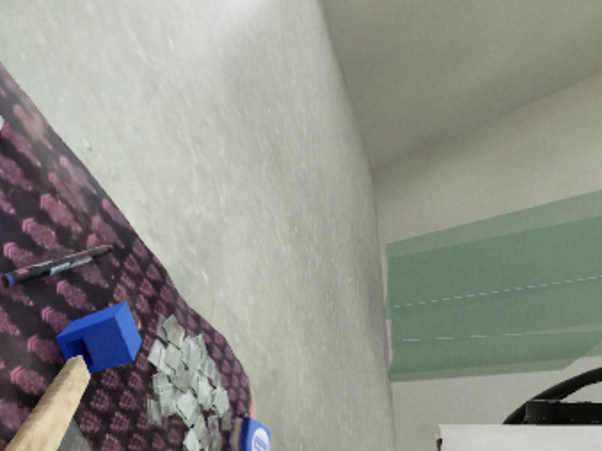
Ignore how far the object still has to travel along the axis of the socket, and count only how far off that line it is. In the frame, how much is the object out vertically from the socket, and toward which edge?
2.8 mm, toward the bottom edge
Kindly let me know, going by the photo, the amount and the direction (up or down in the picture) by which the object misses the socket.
Down, 2.8 mm
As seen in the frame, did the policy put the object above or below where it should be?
Below
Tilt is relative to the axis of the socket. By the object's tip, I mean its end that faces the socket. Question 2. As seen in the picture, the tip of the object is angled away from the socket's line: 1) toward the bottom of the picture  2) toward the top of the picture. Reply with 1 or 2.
1
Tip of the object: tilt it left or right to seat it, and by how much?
Right by 6°
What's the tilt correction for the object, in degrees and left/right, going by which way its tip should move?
6° right
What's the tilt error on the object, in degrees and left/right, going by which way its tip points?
6° left
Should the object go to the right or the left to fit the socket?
It should go to the left.
